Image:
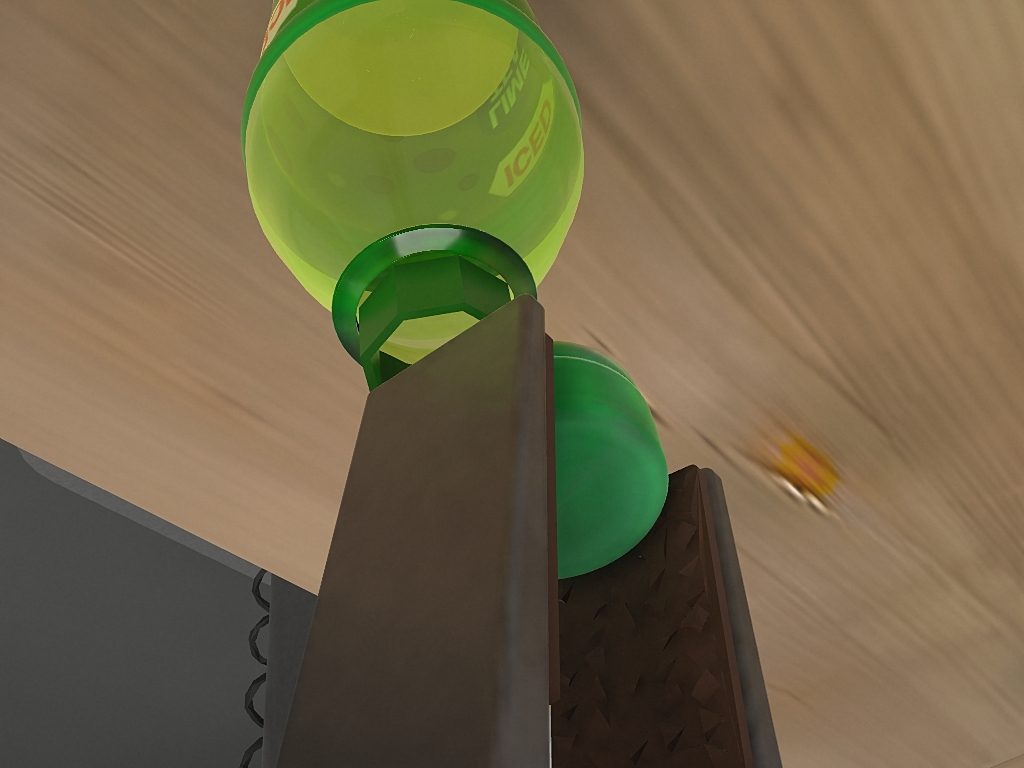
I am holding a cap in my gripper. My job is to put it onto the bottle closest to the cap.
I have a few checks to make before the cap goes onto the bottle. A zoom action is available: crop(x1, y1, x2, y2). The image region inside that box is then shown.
crop(140, 130, 740, 730)
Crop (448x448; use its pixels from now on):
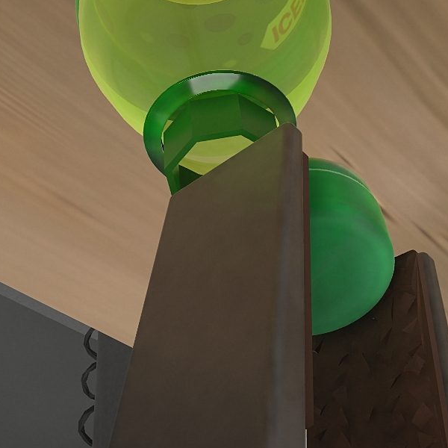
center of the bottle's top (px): [227, 178]
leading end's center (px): [298, 223]
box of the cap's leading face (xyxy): [218, 156, 376, 281]
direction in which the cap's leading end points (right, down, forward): [-0.12, -0.58, 0.80]
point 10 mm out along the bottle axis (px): [231, 213]
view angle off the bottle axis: 42°
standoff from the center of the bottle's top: 15 mm
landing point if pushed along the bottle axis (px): [286, 171]
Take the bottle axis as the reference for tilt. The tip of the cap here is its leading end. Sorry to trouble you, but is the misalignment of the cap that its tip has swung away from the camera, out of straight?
Yes
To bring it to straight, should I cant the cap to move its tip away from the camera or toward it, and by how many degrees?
Tip toward the camera, 7°
